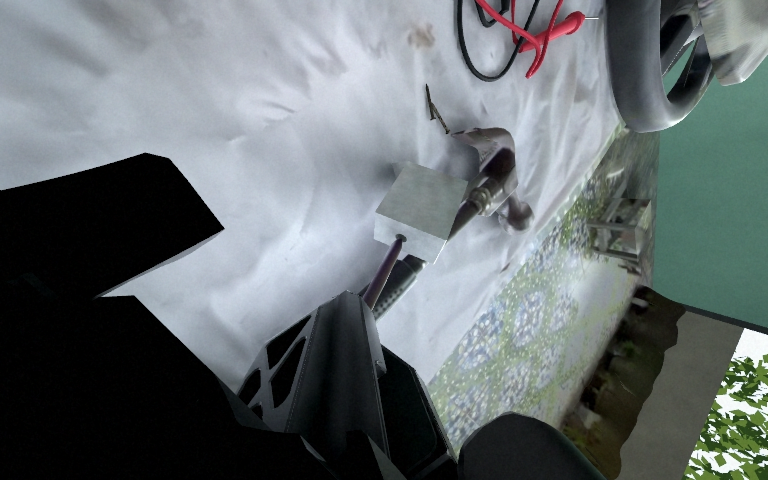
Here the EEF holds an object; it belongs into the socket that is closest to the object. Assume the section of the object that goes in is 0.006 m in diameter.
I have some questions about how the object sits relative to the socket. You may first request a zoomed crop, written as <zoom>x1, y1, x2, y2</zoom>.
<zoom>340, 210, 440, 310</zoom>
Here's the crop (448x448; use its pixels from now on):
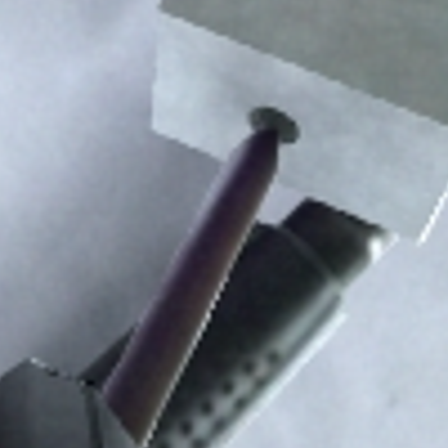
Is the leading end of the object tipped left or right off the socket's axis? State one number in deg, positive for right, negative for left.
0
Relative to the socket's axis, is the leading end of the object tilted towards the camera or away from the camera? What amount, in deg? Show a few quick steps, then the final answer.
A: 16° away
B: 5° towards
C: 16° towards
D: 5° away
If it were straight, the object would be seen about 55° from end-on
It's seen about 50° from end-on
Its rear end leans 55 - 50 = 5° towards the camera, so its leading end points away from the camera
Answer: D
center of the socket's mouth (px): (273,125)
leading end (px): (269,133)
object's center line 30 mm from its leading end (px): (165,335)
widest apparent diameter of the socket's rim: 56 px
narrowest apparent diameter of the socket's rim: 32 px
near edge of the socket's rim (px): (280,111)
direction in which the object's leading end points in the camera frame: [0.39, -0.68, 0.62]
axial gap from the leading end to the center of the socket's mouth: 1.1 mm
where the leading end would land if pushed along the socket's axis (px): (272,126)
